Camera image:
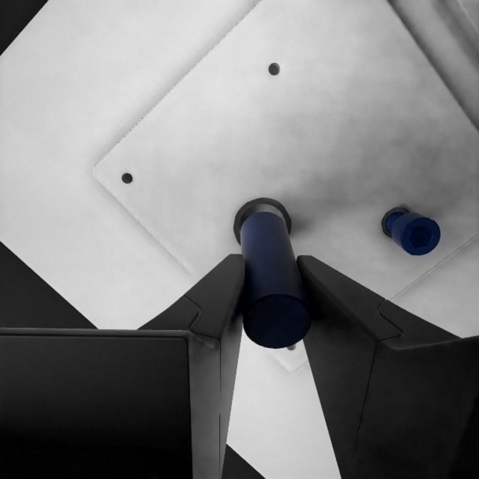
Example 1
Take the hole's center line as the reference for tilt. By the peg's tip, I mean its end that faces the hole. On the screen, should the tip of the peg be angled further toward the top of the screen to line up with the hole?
No
